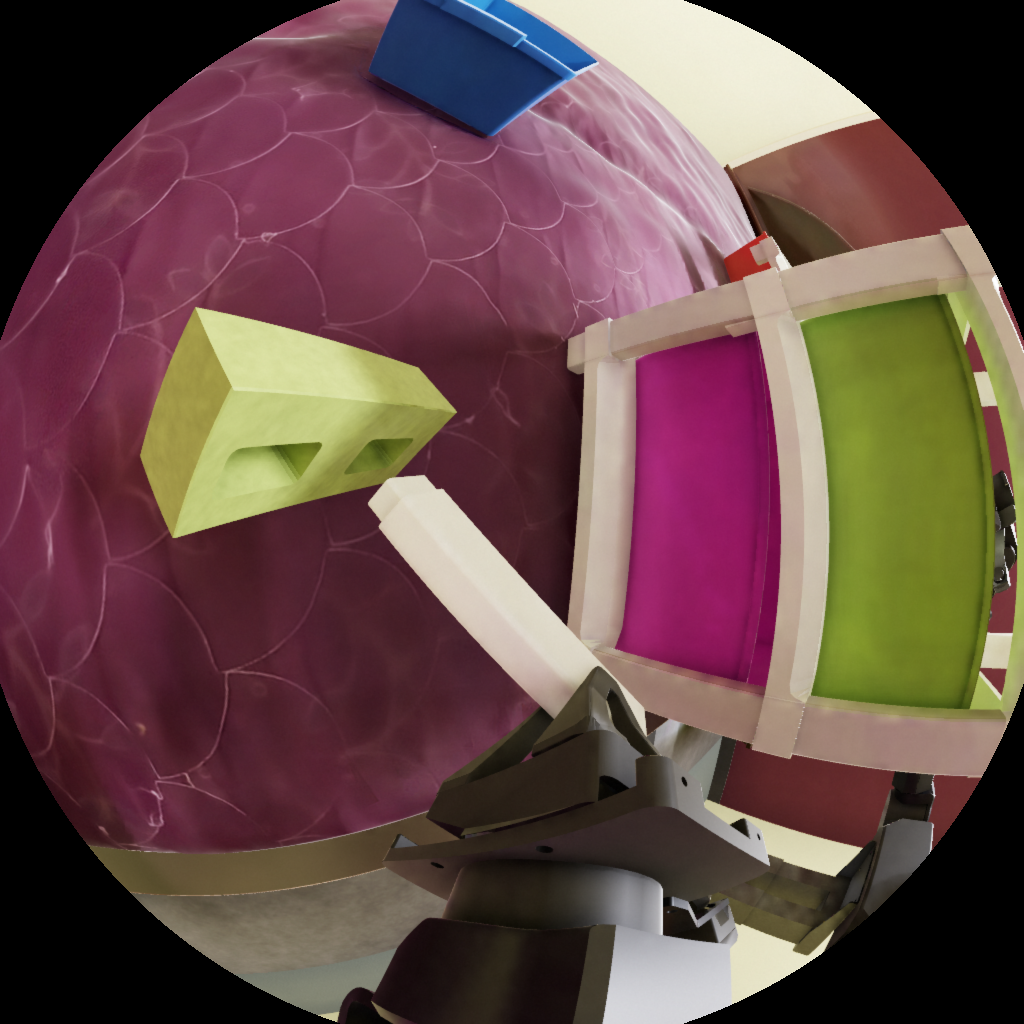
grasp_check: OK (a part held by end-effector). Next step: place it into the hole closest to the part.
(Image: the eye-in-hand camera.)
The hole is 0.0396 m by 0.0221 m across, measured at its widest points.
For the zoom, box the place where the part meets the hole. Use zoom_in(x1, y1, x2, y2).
zoom_in(260, 330, 660, 730)
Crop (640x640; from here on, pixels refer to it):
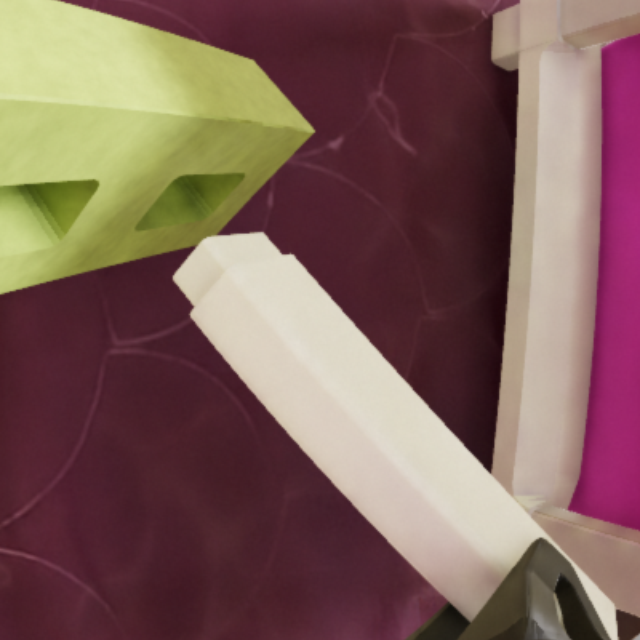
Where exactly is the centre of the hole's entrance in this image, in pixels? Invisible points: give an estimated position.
(193, 200)
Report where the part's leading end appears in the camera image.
(220, 254)
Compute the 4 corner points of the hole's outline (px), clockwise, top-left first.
(176, 175), (249, 172), (206, 219), (130, 232)
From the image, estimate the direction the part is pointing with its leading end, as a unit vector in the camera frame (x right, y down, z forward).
[-0.67, -0.74, 0.07]
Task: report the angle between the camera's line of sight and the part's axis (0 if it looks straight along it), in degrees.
72°
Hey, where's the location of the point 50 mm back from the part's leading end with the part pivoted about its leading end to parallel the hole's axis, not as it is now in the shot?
(333, 391)
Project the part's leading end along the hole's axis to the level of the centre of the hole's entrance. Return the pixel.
(183, 207)
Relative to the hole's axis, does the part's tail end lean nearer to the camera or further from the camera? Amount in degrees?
Nearer, 4°
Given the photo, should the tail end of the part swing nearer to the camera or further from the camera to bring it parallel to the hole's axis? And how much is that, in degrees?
Further, 4°
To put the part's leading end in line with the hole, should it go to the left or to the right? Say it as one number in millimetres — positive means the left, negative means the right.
-3.4
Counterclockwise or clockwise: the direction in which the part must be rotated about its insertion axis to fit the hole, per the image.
counterclockwise
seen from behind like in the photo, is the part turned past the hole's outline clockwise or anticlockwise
clockwise
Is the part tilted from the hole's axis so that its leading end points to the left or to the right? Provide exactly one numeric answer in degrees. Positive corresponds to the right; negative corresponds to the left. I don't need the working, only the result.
-1
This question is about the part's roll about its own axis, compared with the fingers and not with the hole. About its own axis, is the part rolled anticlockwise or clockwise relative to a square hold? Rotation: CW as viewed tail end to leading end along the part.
Clockwise
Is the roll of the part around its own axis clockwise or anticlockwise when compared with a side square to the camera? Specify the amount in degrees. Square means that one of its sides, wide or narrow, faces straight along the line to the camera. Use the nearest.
Anticlockwise, 27°
